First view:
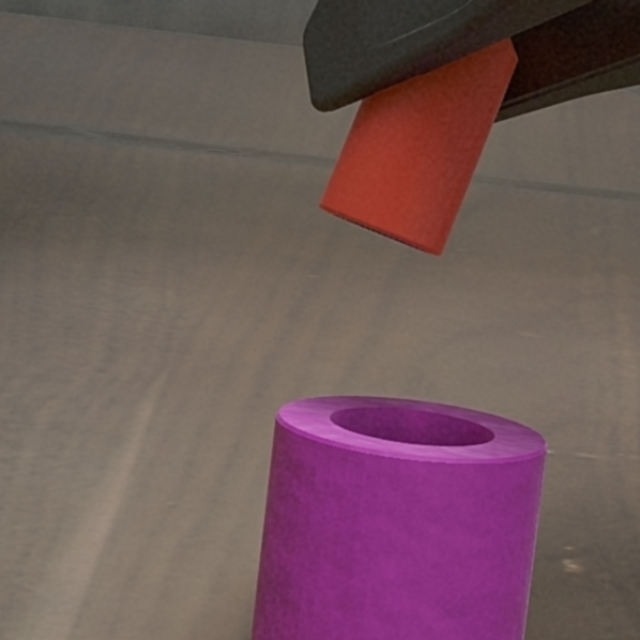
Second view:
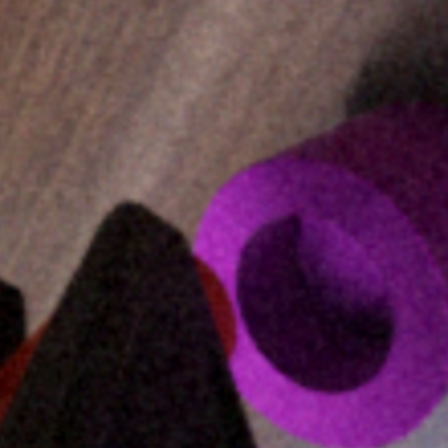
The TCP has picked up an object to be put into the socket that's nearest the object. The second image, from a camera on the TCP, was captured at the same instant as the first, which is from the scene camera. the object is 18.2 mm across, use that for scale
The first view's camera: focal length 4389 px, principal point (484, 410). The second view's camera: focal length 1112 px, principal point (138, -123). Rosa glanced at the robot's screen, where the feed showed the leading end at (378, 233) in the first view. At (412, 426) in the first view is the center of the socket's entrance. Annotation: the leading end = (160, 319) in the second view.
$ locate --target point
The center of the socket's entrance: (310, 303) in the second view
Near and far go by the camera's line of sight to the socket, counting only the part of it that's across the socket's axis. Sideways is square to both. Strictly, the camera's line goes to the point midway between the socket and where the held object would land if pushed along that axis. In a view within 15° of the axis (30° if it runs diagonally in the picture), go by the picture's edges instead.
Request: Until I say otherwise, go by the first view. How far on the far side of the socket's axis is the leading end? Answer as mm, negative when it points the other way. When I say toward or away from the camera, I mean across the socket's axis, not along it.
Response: 2
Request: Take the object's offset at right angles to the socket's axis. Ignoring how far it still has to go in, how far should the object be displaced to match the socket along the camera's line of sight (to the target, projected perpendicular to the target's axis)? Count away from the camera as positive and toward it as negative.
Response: -2 mm
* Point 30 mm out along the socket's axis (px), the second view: (180, 397)
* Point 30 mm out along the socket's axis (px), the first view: (437, 211)
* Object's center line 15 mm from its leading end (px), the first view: (420, 131)
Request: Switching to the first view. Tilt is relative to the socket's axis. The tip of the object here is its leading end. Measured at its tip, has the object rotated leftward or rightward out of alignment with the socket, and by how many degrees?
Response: Leftward, 15.3°
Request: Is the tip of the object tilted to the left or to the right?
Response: The tip is tilted to the left.
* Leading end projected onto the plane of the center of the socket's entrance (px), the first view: (357, 416)
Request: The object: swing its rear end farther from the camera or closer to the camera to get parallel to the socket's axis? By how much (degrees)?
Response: 10.1° closer
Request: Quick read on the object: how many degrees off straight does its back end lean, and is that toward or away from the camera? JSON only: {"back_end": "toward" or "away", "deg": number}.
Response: {"back_end": "away", "deg": 10.1}
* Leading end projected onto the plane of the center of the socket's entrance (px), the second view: (272, 251)
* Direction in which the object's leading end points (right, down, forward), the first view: [-0.38, 0.93, 0.02]
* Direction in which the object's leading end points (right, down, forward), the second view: [0.31, -0.01, 0.95]
